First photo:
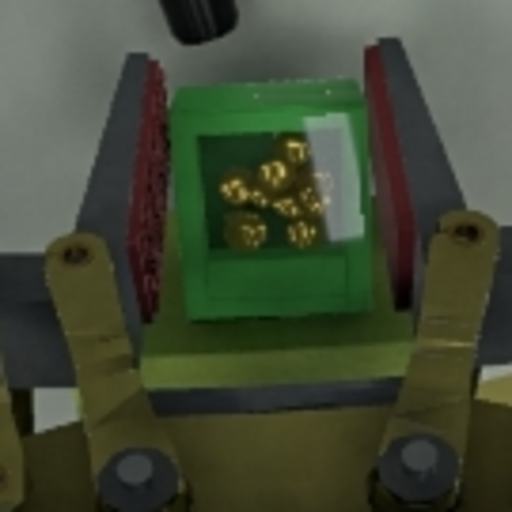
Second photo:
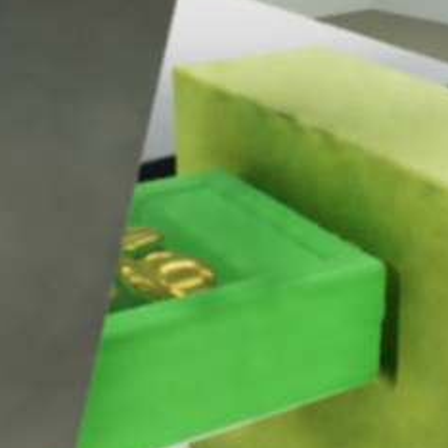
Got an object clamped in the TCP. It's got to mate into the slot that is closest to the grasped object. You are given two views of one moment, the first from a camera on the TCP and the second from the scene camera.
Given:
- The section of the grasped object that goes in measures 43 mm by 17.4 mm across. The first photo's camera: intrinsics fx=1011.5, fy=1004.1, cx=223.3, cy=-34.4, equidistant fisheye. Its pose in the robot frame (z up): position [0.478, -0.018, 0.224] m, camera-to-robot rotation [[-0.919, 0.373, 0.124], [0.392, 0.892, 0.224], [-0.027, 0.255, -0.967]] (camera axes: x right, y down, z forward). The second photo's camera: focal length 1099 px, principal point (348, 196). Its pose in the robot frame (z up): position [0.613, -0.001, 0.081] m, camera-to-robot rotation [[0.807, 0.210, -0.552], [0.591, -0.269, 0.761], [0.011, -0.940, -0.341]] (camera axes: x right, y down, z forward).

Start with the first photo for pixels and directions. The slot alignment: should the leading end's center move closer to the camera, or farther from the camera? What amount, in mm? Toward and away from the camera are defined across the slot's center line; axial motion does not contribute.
Farther, 2.3 mm
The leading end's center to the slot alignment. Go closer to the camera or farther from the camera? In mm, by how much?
Farther, 2.3 mm
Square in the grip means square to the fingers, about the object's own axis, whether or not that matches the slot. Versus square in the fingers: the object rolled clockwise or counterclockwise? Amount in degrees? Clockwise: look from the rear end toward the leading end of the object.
Clockwise, 1°
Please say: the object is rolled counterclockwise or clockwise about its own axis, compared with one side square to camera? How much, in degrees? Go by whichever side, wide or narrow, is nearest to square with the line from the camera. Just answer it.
Clockwise, 1°
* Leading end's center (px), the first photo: (278, 298)
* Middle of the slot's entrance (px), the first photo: (279, 296)
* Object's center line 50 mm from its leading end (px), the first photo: (268, 110)
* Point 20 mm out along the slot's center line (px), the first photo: (274, 226)
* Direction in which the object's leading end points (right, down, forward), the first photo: [0.07, 0.96, 0.26]
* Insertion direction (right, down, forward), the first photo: [0.09, 0.96, 0.25]
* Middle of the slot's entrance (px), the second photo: (302, 276)
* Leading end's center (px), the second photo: (298, 263)
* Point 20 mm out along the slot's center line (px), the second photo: (176, 311)
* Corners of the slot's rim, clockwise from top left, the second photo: (224, 172), (400, 269), (396, 399), (227, 282)
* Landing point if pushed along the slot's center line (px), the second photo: (303, 262)
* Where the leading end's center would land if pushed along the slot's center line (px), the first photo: (278, 301)
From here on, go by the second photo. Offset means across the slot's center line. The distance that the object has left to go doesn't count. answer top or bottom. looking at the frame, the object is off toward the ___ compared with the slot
top
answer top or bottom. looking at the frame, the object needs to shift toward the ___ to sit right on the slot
bottom
